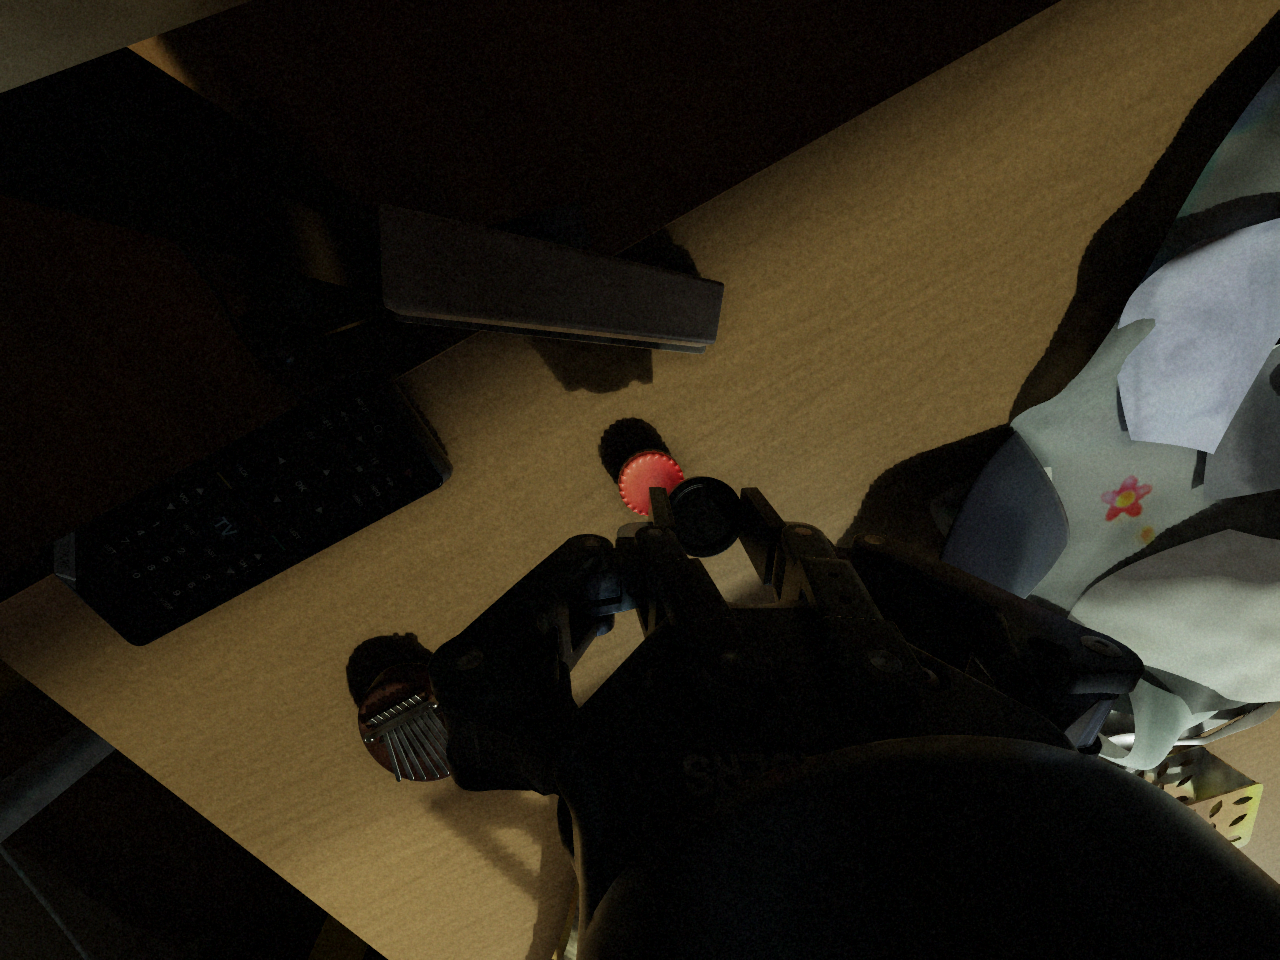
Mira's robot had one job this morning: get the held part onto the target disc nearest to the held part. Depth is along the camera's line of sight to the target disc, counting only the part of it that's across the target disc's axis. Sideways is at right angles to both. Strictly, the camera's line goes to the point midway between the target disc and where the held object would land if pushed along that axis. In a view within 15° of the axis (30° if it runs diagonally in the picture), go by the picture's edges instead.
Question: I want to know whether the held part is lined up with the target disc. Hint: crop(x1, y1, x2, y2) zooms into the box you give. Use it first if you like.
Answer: crop(610, 410, 800, 600)
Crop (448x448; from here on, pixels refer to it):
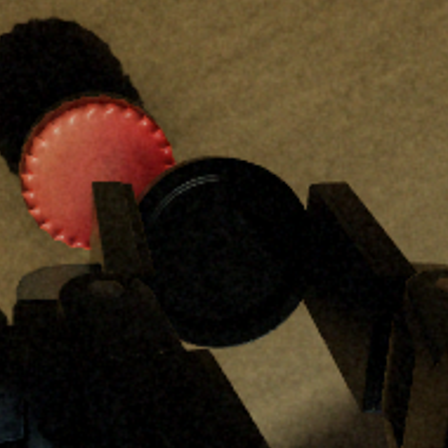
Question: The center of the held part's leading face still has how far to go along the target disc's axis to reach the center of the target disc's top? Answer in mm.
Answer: 34.2 mm
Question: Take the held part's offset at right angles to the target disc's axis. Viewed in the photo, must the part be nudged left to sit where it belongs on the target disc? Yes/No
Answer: Yes
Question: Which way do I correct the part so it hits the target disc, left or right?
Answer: left
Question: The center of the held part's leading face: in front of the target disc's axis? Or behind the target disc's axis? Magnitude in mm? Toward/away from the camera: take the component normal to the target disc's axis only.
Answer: 9.4 mm behind
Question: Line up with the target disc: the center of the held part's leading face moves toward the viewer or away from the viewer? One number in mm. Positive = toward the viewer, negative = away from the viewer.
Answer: 9.4
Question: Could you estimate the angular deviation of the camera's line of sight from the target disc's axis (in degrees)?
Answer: 19
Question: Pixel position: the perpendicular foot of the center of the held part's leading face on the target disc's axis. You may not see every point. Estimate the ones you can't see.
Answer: (125, 238)
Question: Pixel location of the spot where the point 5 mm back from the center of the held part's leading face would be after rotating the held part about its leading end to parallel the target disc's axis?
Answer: (220, 258)
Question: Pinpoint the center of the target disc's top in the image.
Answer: (99, 178)
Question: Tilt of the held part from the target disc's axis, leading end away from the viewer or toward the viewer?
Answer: away
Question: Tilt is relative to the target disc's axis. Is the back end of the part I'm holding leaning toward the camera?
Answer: Yes.
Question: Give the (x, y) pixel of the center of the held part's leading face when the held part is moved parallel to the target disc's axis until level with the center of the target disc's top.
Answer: (173, 187)
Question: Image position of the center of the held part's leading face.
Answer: (213, 248)
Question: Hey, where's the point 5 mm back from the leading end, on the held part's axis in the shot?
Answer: (218, 252)
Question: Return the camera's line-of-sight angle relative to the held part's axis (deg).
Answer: 13
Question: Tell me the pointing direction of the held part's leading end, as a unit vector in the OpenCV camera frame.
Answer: [-0.04, -0.06, 1.00]
